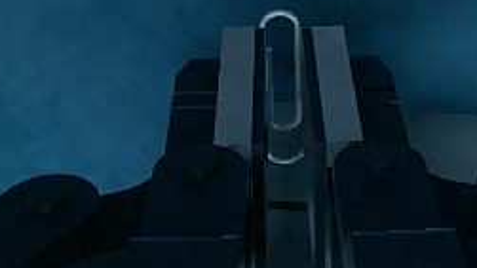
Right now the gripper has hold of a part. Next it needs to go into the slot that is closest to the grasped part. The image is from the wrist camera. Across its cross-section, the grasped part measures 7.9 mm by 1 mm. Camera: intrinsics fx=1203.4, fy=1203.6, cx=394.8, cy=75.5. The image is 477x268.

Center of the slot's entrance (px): [286, 205]
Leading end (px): [285, 163]
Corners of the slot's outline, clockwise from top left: [260, 199], [313, 203], [312, 211], [258, 208]
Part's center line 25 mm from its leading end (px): [283, 30]
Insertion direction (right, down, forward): [-0.07, 0.78, 0.62]
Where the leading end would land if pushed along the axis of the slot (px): [285, 172]
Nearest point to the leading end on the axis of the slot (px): [286, 196]
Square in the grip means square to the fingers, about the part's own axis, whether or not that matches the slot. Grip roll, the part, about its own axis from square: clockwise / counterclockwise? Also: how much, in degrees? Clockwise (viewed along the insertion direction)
Counterclockwise, 2°
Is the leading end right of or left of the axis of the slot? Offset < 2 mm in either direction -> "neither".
neither
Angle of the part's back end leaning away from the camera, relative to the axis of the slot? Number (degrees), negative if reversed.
12
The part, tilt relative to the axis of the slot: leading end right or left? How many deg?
Right, 2°
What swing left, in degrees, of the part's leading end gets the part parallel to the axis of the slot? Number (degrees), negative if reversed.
2
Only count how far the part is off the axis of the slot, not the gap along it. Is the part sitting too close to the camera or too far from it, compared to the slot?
Too far
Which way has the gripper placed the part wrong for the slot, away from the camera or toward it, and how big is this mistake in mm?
Away from the camera, 8.0 mm.
